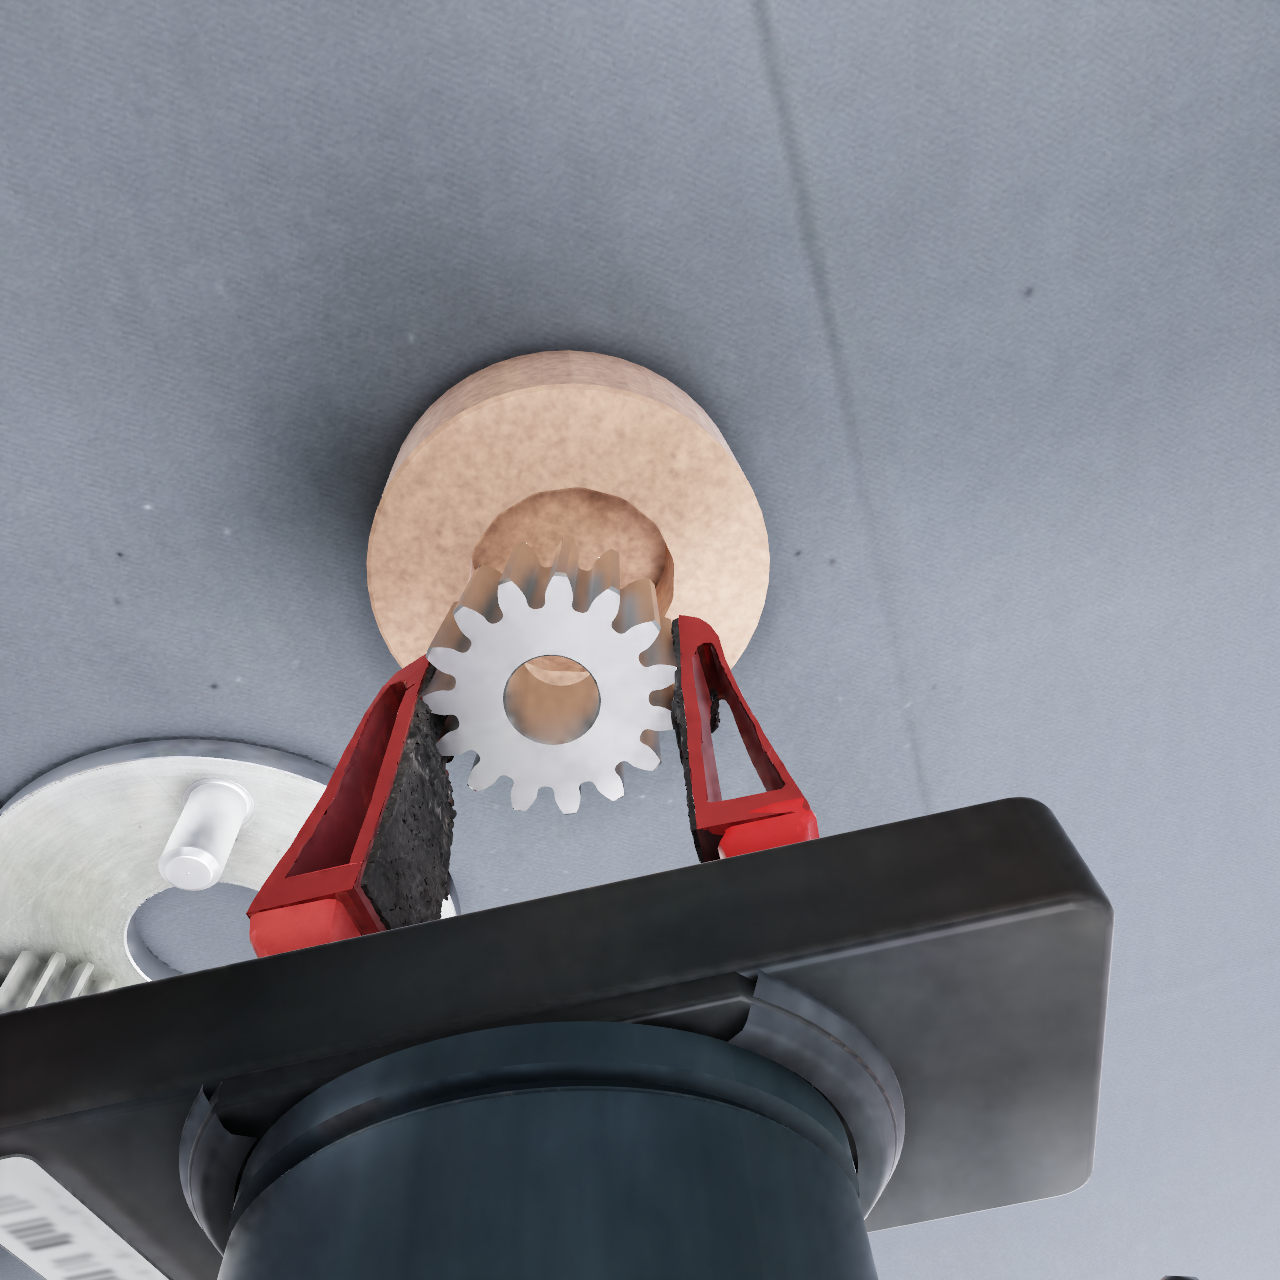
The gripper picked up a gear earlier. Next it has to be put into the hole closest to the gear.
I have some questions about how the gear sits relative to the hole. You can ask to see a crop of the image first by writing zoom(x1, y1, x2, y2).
zoom(380, 380, 810, 810)
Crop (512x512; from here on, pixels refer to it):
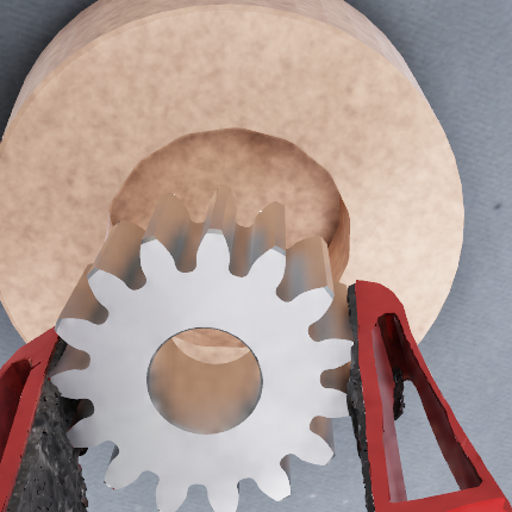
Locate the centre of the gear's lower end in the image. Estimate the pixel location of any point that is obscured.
[215, 318]
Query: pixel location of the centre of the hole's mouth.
[229, 244]
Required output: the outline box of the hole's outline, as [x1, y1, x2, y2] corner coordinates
[104, 128, 349, 347]
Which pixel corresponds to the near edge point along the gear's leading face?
[207, 185]
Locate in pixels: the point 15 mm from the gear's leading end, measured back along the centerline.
[209, 353]
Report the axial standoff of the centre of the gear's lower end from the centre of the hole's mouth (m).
0.0310
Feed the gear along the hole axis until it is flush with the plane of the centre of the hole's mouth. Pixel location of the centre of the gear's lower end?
[210, 231]
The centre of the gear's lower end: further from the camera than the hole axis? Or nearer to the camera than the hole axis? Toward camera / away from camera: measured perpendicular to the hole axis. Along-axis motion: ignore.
Nearer
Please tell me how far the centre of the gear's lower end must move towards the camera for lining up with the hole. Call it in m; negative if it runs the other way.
-0.0029
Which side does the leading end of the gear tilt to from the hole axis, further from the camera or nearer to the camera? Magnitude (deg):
11.2° further
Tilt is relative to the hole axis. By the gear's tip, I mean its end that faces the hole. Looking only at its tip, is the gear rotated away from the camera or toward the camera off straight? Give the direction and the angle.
Away from the camera, 11.2°
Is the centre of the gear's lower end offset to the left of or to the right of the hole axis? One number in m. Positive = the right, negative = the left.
-0.0032
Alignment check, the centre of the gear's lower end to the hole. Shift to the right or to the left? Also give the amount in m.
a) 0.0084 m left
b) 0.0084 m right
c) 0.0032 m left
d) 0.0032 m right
d
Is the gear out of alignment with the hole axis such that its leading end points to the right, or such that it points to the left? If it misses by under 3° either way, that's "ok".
Right
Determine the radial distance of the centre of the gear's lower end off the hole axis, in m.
0.0043
